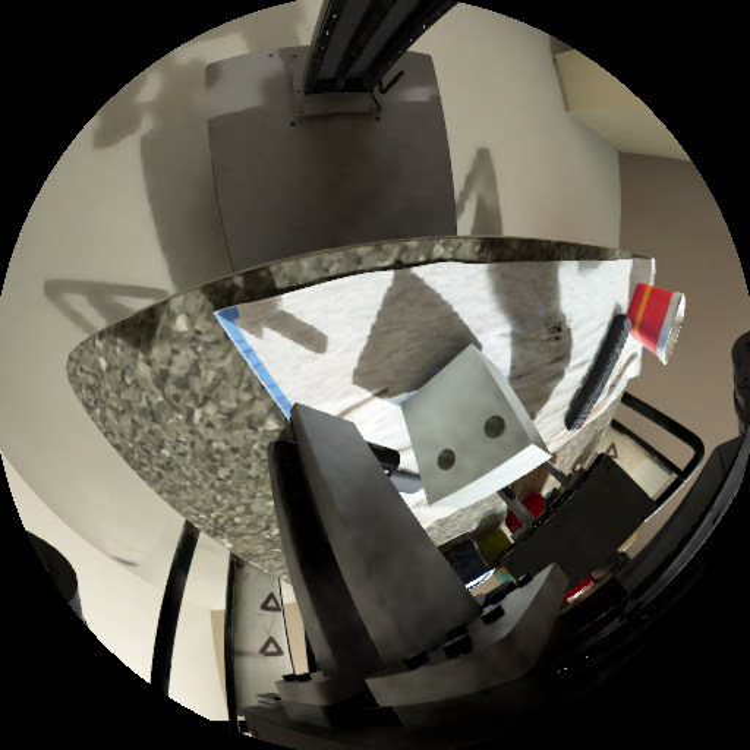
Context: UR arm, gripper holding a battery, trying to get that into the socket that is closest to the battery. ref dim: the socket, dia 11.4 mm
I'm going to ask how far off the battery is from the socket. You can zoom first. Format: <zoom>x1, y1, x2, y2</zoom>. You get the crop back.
<zoom>350, 400, 500, 550</zoom>
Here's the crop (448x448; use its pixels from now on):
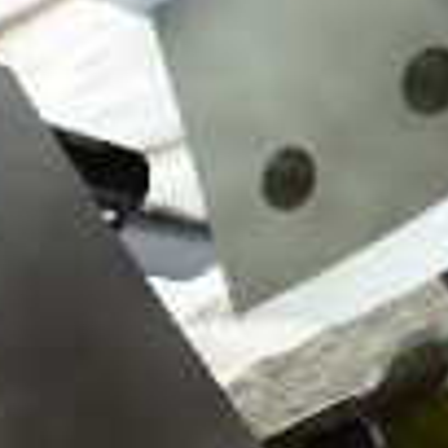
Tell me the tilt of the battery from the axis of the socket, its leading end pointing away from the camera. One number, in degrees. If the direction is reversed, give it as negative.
0
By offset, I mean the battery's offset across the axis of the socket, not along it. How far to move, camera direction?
4.5 mm toward the camera.
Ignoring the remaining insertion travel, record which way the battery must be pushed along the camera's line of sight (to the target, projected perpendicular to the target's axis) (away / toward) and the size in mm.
Toward, 4.5 mm
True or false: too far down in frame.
True
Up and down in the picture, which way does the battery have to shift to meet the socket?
Up
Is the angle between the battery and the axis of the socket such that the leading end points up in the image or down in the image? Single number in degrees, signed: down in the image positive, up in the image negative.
1
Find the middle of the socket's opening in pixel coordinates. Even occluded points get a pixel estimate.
[287, 178]
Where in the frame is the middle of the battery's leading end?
[129, 183]
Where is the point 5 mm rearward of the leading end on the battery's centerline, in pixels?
[105, 176]
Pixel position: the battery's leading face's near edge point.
[152, 191]
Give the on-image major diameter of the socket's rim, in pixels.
66 px
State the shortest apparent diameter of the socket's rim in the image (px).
52 px
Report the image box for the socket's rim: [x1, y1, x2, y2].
[261, 146, 315, 210]
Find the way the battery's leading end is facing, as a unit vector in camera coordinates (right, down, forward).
[0.75, 0.40, 0.53]
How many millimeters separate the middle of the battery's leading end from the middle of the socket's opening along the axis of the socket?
31.3 mm
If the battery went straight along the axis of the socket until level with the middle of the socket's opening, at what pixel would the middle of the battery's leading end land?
[256, 214]
